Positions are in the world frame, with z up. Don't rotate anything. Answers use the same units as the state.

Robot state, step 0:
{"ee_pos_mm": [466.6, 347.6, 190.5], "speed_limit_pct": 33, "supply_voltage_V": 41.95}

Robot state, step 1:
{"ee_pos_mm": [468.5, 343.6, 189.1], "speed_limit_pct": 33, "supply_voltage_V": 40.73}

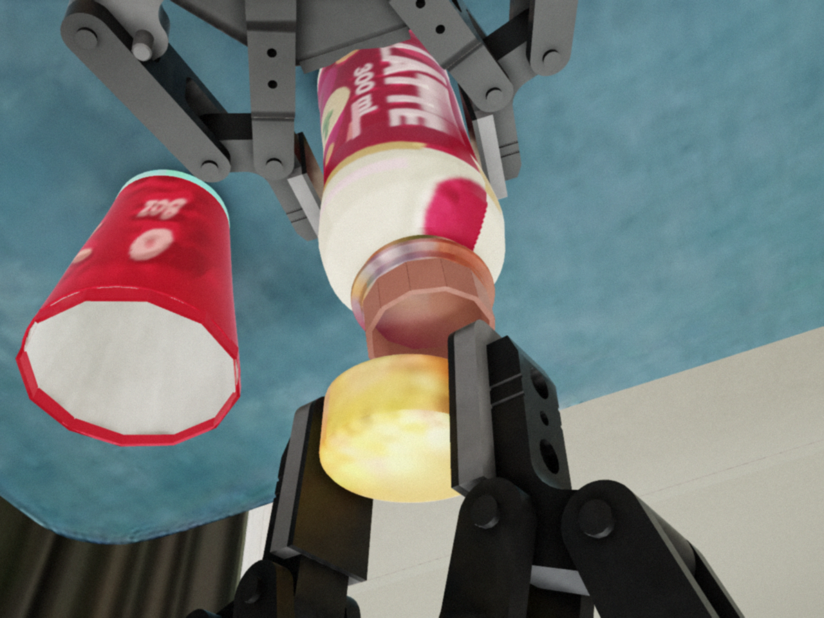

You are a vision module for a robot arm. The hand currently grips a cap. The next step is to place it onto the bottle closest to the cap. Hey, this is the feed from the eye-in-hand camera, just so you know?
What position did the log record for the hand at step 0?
[466.6, 347.6, 190.5]
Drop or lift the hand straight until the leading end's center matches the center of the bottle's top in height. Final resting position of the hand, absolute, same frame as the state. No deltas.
[468.5, 343.6, 167.9]
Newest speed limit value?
33%
